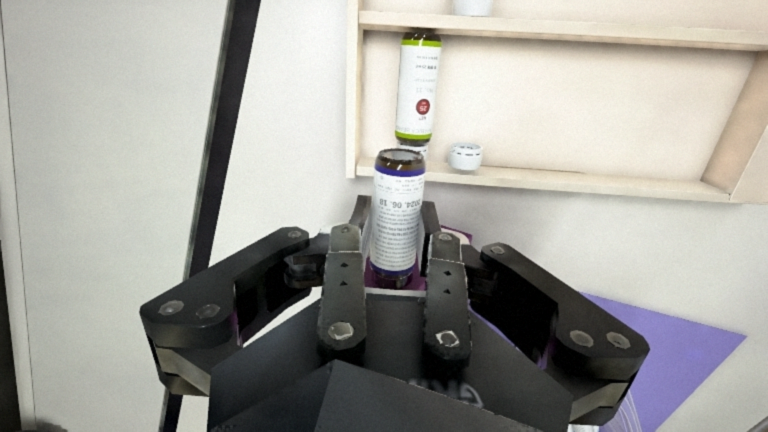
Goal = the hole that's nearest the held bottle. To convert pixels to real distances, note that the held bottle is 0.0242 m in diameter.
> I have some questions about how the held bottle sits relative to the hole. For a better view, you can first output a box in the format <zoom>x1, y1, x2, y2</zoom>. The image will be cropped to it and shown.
<zoom>270, 70, 510, 310</zoom>
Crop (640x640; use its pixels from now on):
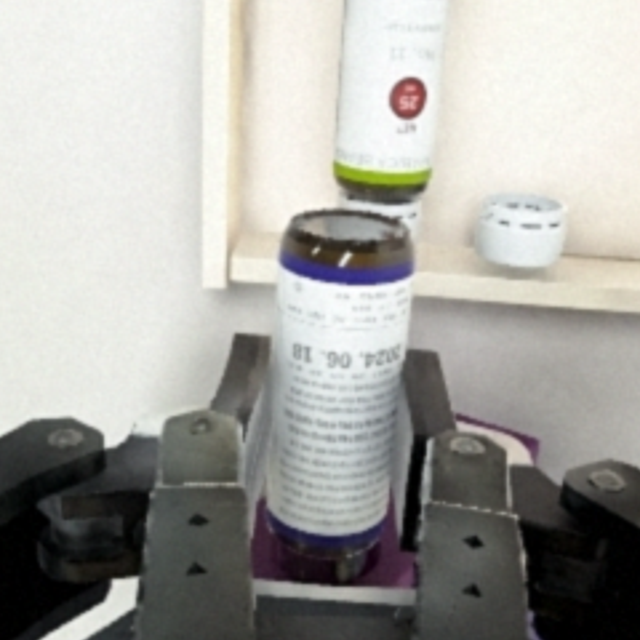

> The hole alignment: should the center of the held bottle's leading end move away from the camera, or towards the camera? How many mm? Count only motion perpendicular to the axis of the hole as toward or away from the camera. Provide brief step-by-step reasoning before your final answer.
Leading end at (321, 556), hole at (324, 547)
Gap along the axis ≈ 3.7 mm
Pushed straight in, it lands at (320, 571)
Its miss has a component of 24.8 px towards the camera
Scale that way ≈ 2.8 px/mm
Offset = 24.8 / 2.8 = 8.9 mm
=> 8.9 mm away
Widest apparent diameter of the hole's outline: 116 px
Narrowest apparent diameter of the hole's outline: 67 px
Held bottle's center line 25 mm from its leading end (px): (330, 451)
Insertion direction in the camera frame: [-0.05, 0.90, 0.43]
